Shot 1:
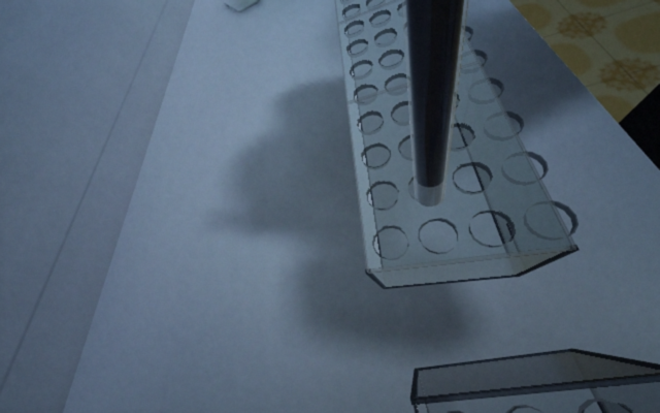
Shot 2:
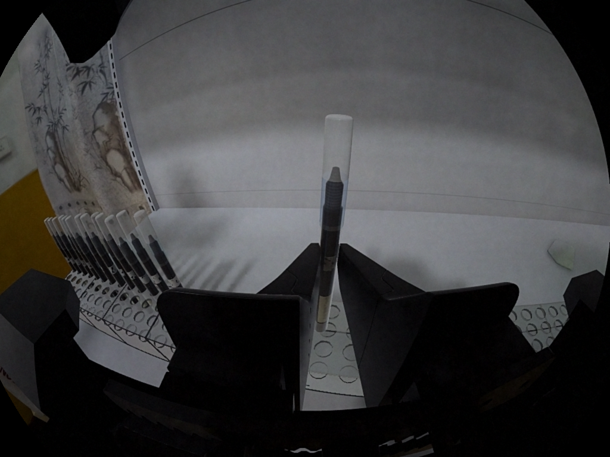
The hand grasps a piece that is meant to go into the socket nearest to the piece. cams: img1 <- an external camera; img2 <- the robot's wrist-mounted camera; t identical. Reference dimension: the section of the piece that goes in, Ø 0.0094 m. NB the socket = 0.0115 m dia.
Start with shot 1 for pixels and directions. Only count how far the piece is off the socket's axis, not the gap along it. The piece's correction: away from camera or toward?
Away from the camera.

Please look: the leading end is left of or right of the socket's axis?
right

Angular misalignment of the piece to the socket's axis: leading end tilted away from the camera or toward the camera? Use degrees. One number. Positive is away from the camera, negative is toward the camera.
-7

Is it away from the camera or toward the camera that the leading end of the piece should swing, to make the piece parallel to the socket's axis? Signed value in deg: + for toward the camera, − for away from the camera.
-7
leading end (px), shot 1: (429, 196)
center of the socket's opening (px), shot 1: (425, 186)
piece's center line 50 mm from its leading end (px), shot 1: (432, 49)
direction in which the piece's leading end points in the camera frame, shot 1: [0.32, 0.50, 0.81]
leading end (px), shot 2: (320, 327)
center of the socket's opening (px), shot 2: (327, 329)
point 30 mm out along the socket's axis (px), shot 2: (326, 303)
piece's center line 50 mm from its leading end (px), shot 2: (325, 280)
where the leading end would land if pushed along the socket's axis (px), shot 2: (320, 328)
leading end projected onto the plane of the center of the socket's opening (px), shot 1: (429, 198)
